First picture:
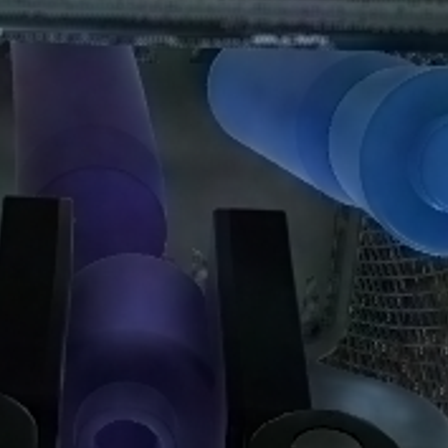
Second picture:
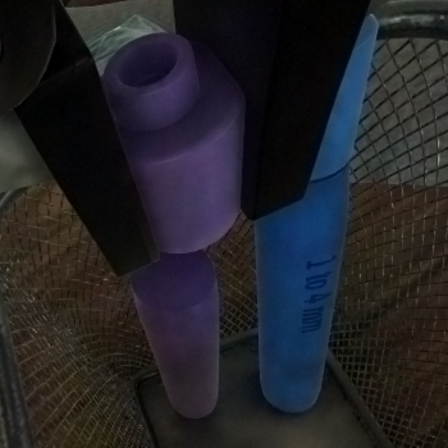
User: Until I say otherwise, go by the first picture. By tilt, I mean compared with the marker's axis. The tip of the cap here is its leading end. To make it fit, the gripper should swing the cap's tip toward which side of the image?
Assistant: Left
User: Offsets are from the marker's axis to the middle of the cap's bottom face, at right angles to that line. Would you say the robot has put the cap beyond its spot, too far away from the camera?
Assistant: Yes
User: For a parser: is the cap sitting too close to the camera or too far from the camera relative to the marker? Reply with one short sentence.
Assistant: It is too far from the camera.
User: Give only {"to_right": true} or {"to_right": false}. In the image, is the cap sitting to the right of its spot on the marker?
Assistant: {"to_right": true}
